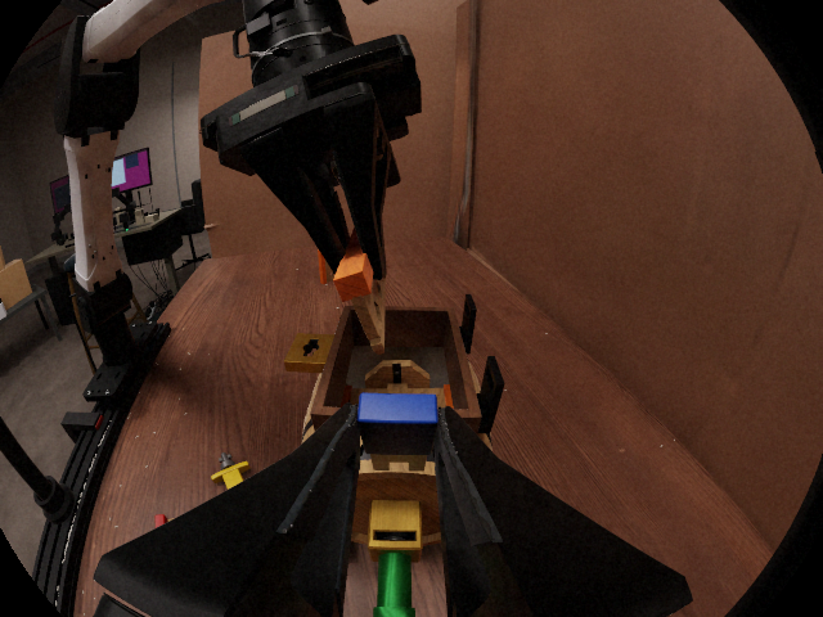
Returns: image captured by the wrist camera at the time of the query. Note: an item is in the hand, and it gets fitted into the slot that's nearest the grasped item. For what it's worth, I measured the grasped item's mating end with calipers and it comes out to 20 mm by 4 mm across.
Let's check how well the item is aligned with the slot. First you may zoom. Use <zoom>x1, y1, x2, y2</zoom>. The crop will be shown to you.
<zoom>280, 300, 570, 590</zoom>
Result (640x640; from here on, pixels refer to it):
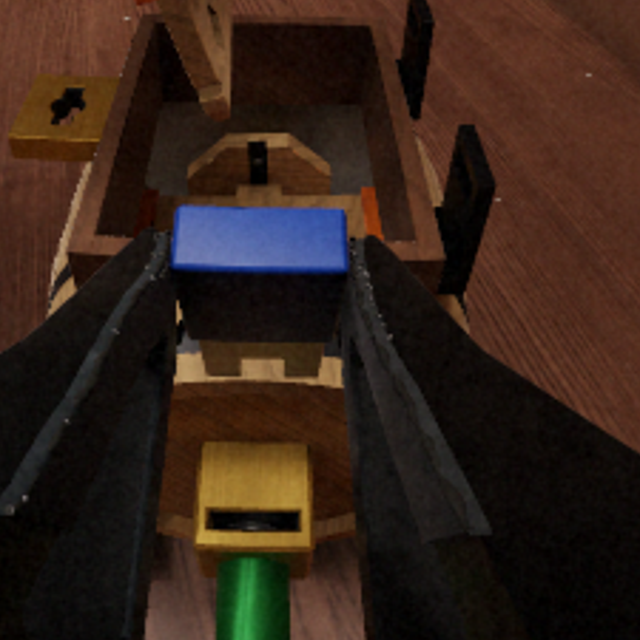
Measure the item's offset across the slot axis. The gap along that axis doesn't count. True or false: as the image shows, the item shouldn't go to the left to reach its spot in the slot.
False
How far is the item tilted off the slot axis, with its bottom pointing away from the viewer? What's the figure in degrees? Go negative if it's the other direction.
13
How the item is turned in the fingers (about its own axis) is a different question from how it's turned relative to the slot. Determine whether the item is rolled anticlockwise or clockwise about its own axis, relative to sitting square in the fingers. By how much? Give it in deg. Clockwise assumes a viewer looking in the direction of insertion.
anticlockwise, 1°
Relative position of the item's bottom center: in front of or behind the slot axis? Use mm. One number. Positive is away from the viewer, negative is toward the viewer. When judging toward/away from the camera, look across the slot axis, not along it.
10
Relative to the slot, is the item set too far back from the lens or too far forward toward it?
Too far back from the lens, 10 mm.
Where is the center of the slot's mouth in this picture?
x=253, y=520
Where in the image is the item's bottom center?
x=262, y=373
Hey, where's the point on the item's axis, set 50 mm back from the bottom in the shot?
x=260, y=240
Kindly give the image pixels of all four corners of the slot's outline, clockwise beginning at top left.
x=208, y=508, x=299, y=510, x=300, y=530, x=207, y=528
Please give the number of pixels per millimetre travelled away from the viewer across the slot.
3.7
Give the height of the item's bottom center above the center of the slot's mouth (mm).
54 mm
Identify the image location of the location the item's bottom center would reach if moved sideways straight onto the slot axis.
x=250, y=417
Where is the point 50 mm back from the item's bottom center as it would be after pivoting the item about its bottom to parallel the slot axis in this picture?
x=263, y=174
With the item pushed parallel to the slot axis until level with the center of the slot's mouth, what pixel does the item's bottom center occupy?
x=262, y=485
